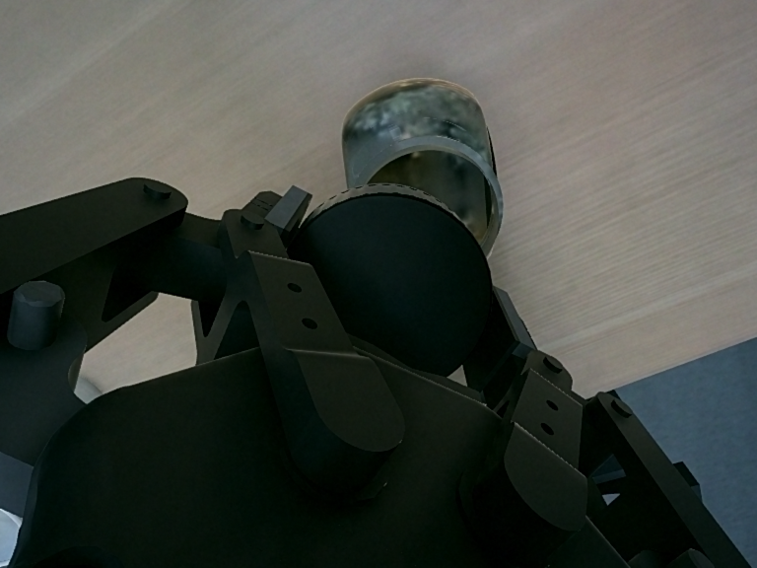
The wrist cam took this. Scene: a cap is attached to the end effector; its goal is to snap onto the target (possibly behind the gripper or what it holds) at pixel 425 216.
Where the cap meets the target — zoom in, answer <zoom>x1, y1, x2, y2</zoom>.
<zoom>160, 40, 610, 490</zoom>
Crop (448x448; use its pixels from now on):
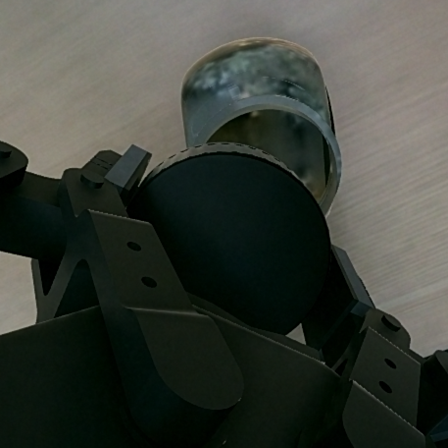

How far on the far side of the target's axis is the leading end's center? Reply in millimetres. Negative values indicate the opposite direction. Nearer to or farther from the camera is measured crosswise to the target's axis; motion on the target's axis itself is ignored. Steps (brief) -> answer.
Leading end at [221, 240], target at [263, 175]
Gap along the axis ≈ 40.6 mm
Pushed straight on, it lands at [220, 194]
Its miss has a component of 13.4 px further from the camera
Scale that way ≈ 2.31 px/mm
Offset = 13.4 / 2.31 = 5.8 mm
=> 5.8

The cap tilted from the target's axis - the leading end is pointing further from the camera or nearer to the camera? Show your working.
Leading end at [221, 240]
10 mm back along its center line: [222, 250]
If it were straight, that would be at [221, 255]
The difference has a component of 4.3 px nearer to the camera
At about 2.82 px/mm, that's 4.3 / 2.82 = 1.5 mm
Its rear end leans asin(1.5 / 10) = 9° that way, so its leading end points further from the camera
=> Further

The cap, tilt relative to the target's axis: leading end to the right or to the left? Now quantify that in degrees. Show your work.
Leading end at [221, 240]
10 mm back along its center line: [222, 250]
If it were straight, that would be at [221, 255]
The difference has a component of 2.1 px to the right
At about 3.21 px/mm, that's 2.1 / 3.21 = 0.7 mm
Its rear end leans asin(0.7 / 10) = 4° that way, so its leading end points to the left
=> 4 deg left

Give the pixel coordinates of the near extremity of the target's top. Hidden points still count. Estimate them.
[256, 95]

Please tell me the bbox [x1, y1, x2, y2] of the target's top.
[186, 94, 341, 243]

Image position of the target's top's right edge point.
[342, 165]

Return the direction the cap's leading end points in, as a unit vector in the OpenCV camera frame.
[-0.04, -0.32, 0.95]

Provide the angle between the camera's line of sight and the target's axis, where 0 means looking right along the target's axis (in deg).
20

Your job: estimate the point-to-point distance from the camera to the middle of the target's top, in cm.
18.1 cm
